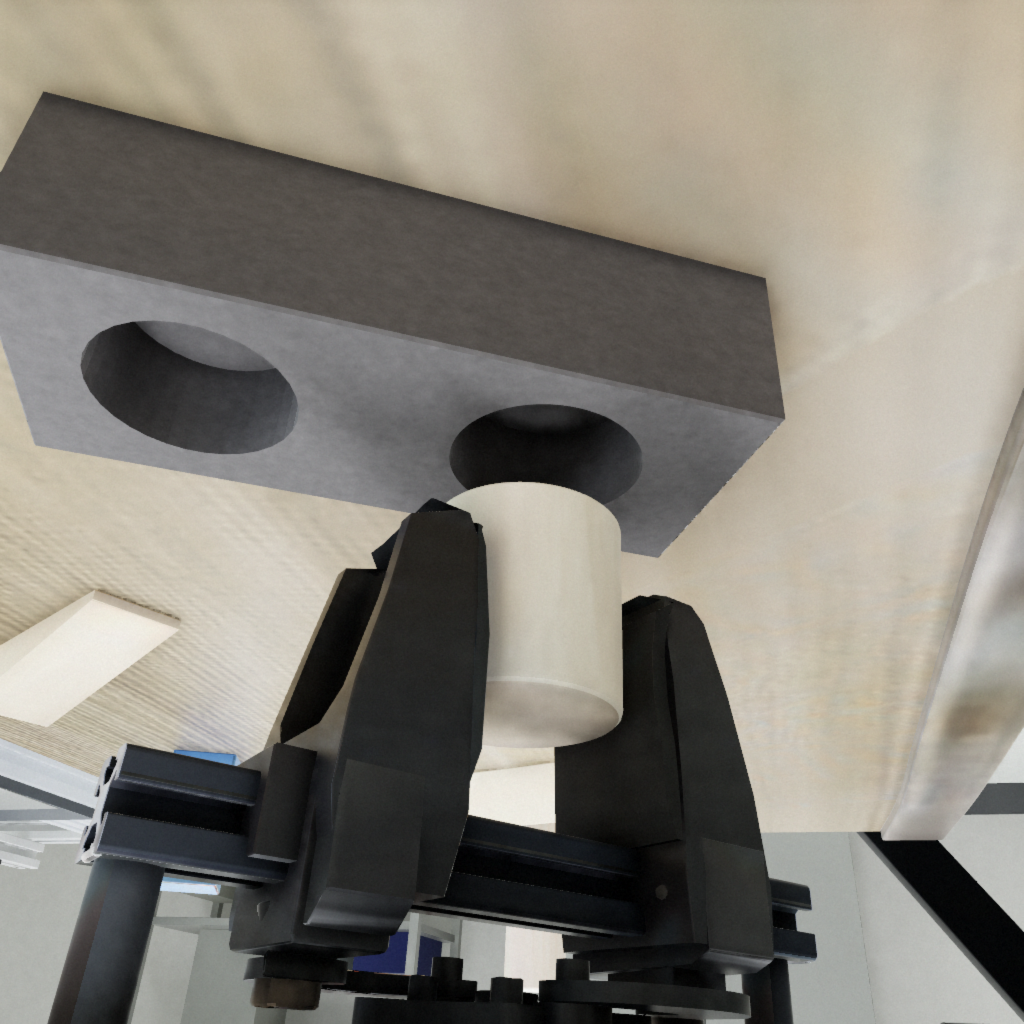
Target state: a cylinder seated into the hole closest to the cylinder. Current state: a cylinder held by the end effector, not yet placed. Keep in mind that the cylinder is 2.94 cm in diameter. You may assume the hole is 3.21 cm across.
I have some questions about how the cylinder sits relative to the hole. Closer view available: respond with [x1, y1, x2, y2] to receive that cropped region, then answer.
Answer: [230, 110, 800, 680]
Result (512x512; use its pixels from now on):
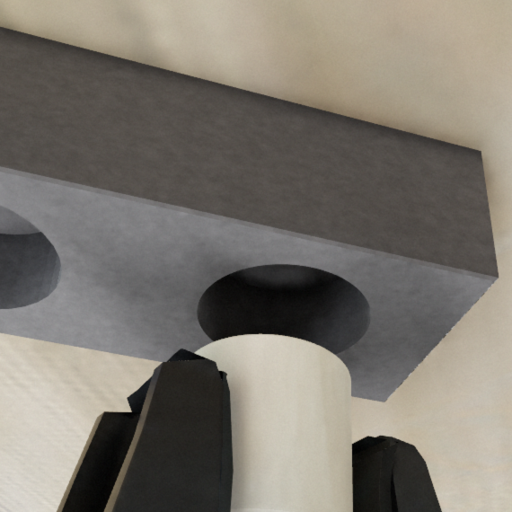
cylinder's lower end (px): (266, 379)
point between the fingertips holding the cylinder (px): (264, 421)
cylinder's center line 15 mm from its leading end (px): (262, 457)
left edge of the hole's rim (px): (196, 315)
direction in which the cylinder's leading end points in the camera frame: [0.05, -0.85, 0.52]
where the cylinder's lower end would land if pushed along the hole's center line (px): (269, 312)
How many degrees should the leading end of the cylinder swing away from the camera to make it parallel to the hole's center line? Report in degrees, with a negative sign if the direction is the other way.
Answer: 0
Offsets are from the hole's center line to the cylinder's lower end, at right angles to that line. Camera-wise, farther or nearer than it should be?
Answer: Nearer
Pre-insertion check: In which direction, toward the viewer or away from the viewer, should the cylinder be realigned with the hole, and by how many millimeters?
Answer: Away from the viewer, 2 mm
